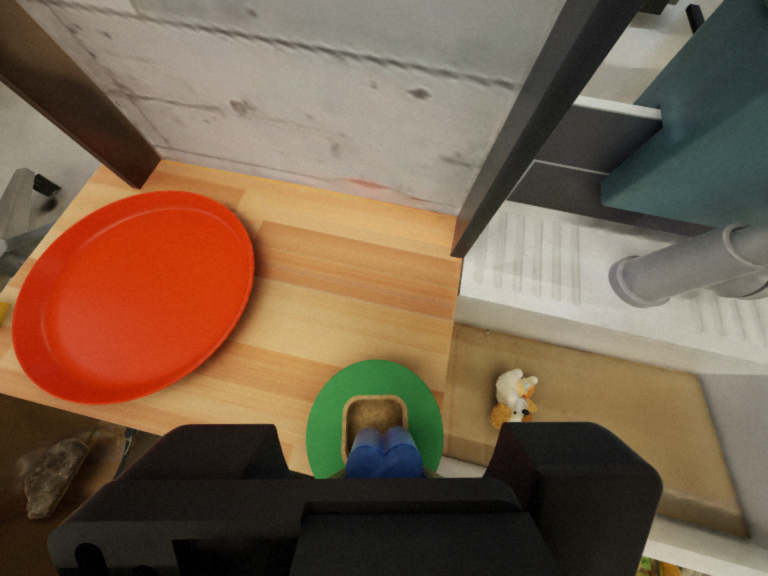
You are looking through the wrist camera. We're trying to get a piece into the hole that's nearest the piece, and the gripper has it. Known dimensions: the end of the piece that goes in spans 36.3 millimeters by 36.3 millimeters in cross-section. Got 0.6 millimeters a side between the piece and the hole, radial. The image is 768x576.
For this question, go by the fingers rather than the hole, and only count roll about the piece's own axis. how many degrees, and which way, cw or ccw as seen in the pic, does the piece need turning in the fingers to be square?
2° cw
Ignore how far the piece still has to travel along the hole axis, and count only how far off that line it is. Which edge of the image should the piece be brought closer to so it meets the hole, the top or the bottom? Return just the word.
top
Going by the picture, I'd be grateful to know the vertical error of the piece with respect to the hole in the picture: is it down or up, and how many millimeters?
Down, 15 mm
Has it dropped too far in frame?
Yes
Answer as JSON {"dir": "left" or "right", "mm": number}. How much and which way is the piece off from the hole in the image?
{"dir": "right", "mm": 5}
